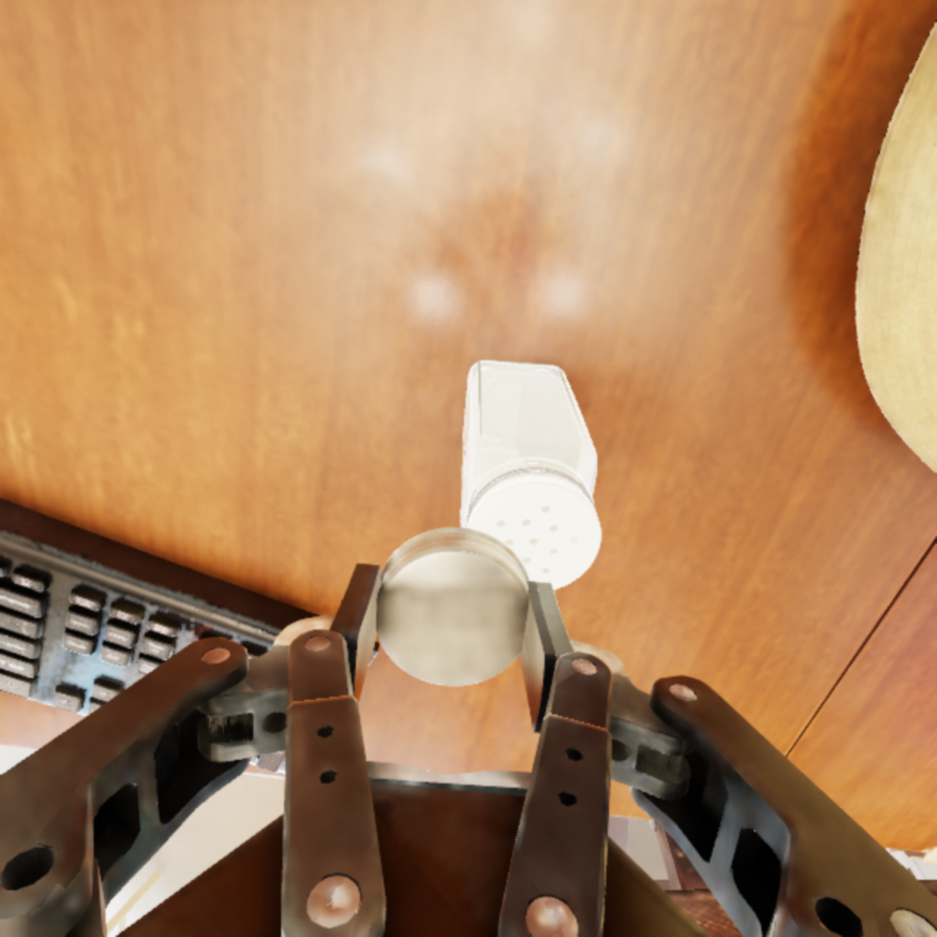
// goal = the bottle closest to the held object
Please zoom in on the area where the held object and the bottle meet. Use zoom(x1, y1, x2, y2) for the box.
zoom(260, 370, 730, 840)
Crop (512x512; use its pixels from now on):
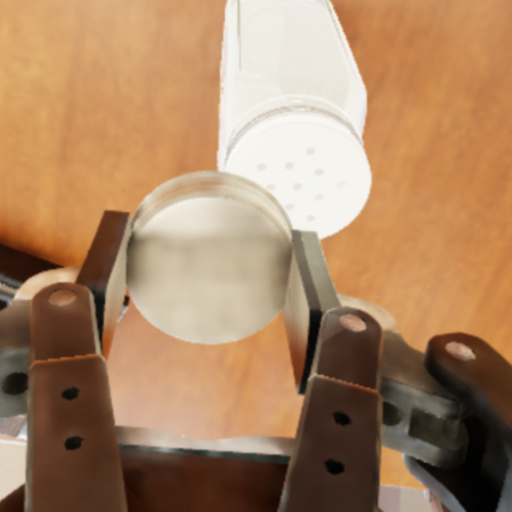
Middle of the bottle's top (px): (297, 187)
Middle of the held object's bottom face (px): (211, 248)
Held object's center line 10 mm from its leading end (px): (210, 267)
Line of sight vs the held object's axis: 28.9°

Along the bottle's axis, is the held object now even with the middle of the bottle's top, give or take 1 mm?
No
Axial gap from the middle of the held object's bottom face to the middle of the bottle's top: 0.0107 m
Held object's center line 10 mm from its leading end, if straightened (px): (209, 275)
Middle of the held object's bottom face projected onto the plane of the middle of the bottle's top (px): (212, 222)

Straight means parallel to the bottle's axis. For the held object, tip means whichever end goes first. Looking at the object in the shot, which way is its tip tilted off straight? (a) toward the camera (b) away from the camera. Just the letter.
b

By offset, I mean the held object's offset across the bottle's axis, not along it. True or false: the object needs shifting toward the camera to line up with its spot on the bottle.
True

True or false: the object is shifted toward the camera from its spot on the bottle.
False
